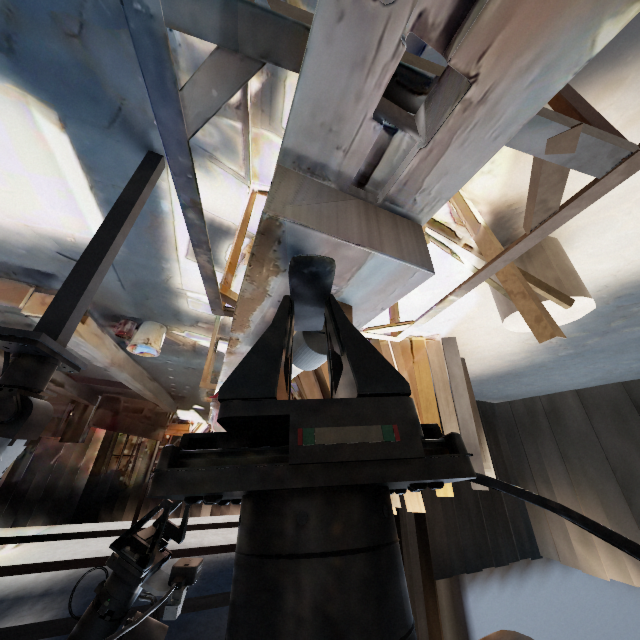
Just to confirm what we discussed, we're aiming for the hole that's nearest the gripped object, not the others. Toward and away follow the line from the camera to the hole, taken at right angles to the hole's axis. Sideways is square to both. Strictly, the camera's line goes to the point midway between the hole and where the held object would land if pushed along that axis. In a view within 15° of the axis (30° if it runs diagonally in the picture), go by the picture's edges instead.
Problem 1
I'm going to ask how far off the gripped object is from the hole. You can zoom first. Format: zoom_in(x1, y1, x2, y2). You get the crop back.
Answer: zoom_in(230, 210, 380, 360)
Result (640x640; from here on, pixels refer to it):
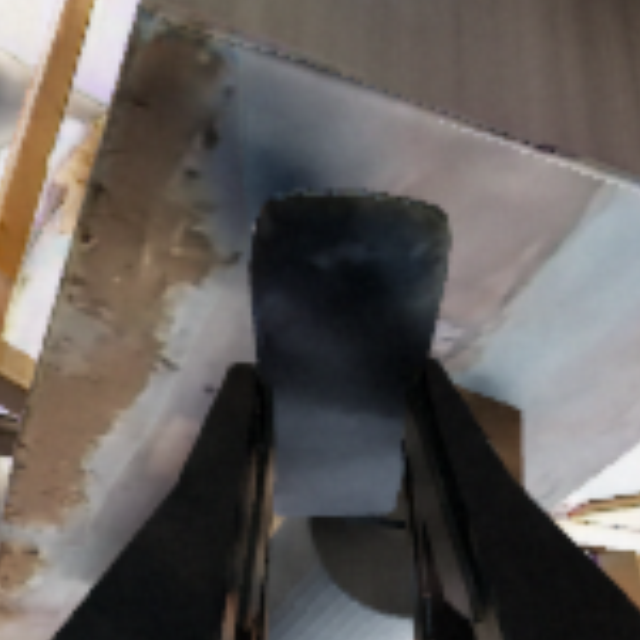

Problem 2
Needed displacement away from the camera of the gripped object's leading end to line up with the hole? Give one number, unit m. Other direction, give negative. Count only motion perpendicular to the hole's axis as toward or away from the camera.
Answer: 0.0107

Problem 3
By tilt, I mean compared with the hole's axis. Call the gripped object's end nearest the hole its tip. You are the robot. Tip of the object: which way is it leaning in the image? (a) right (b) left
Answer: a

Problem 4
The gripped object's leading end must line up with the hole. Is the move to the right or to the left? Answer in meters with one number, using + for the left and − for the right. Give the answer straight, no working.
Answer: -0.0110

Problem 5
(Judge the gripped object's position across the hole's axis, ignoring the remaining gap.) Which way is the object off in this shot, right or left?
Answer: It's off to the left.

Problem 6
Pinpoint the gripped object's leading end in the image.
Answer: (333, 514)

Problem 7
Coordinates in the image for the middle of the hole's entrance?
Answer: (401, 524)

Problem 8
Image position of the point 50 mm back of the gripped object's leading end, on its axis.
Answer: (342, 366)

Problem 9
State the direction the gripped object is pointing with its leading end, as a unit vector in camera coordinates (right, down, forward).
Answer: [-0.07, 0.46, 0.89]

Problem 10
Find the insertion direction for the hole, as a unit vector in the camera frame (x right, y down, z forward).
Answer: [-0.36, 0.43, 0.83]

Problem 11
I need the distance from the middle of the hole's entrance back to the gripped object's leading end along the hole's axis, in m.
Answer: 0.0039 m

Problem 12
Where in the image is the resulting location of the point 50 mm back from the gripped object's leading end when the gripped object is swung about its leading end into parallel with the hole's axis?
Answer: (441, 378)

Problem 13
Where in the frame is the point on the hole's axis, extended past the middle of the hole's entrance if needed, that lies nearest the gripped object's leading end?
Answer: (409, 516)

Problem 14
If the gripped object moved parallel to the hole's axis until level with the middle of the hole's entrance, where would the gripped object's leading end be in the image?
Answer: (326, 522)

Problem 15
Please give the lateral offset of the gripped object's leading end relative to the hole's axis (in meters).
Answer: 0.0154 m
